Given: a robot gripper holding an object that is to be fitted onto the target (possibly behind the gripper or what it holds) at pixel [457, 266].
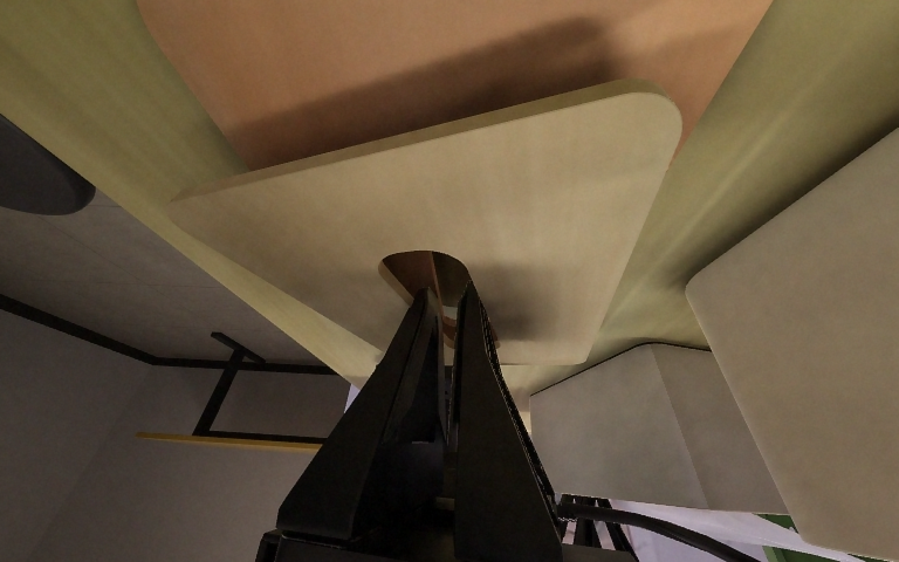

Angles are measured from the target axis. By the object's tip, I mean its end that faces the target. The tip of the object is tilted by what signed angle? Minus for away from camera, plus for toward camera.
+5°

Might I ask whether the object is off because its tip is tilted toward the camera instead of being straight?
Yes

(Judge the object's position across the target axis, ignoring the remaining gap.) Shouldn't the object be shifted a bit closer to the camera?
Yes

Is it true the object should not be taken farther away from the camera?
Yes

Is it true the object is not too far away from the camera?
No

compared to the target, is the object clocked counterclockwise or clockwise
counterclockwise
